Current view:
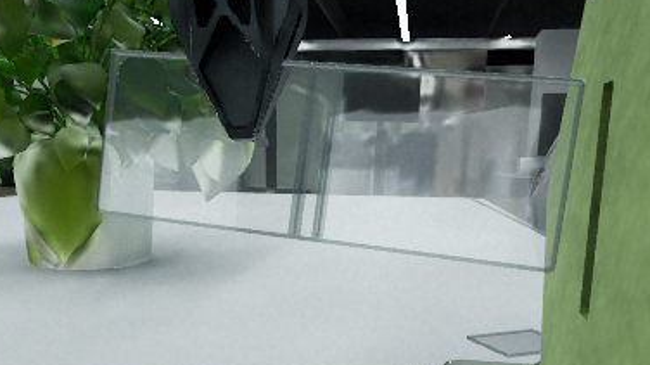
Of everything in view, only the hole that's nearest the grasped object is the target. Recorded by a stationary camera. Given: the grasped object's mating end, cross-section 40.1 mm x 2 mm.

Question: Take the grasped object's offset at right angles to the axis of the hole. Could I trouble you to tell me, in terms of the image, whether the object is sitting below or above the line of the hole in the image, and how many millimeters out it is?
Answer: Above, 5.0 mm
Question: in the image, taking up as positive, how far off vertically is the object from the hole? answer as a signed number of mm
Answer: +5.0 mm
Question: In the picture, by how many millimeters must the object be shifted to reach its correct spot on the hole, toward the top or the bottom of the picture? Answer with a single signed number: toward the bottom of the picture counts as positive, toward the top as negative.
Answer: +5.0 mm
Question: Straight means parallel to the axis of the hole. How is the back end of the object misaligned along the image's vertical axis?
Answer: Tilted up
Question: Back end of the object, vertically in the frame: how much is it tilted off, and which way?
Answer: 5°, up
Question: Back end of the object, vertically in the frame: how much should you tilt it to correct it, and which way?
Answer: 5°, down
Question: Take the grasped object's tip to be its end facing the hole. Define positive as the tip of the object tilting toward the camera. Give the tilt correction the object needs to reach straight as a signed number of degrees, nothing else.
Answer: -4
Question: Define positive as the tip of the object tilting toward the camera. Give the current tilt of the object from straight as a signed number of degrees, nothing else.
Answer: 4
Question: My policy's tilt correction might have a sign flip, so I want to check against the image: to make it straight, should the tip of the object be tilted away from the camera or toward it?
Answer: The tip should be tilted away from the camera.
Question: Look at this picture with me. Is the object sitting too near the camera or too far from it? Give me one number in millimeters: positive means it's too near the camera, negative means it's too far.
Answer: -9.0 mm
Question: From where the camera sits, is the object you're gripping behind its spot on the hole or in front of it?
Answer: Behind
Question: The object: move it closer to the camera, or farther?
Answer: Closer
